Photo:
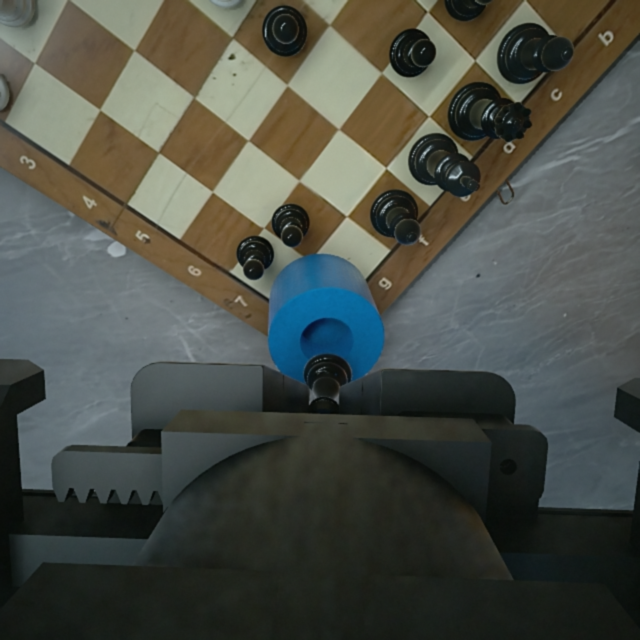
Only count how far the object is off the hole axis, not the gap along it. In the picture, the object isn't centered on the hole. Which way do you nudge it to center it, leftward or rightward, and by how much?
Rightward, 2 mm
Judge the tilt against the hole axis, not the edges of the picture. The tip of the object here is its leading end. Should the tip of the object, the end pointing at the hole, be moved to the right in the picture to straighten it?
No
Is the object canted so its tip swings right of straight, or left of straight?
Right
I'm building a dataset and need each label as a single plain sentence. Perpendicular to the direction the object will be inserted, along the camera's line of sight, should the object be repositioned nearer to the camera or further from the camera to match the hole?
It should be repositioned nearer to the camera.
